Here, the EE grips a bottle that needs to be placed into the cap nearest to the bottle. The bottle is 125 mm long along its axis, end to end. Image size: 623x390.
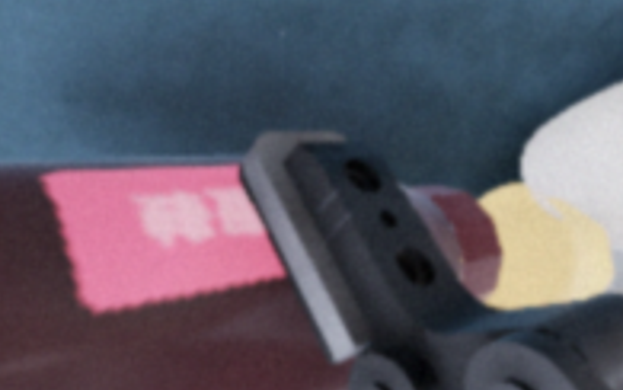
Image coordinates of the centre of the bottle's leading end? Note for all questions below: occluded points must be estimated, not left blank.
(443, 251)
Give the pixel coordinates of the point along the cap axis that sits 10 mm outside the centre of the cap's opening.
(485, 251)
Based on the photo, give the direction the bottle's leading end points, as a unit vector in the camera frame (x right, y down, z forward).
[0.78, -0.12, 0.62]
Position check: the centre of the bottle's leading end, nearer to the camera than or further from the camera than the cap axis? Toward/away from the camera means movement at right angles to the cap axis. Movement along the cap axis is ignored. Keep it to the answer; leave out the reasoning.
Further
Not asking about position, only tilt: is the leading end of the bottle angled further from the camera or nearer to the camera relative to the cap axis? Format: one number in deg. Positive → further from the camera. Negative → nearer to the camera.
7
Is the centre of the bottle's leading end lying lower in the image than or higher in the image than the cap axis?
Lower
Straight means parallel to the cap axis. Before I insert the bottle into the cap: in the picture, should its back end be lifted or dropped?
Lifted
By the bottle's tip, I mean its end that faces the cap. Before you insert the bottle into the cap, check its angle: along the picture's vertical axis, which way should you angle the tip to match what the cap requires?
Down
